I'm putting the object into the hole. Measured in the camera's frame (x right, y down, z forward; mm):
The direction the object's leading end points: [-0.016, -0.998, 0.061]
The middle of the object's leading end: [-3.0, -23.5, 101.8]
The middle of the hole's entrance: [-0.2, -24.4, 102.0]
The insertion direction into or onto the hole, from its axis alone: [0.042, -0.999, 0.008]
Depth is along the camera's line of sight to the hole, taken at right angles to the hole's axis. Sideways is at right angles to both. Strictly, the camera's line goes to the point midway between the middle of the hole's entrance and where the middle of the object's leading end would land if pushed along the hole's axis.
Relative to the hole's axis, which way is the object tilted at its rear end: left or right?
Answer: right
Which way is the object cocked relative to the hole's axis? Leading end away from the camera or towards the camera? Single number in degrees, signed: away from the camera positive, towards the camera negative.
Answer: 3
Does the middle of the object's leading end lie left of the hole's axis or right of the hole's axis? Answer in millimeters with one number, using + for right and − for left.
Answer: -2.8
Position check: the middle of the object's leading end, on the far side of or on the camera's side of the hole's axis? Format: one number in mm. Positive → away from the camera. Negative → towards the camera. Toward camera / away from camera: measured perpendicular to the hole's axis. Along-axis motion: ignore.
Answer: -0.1
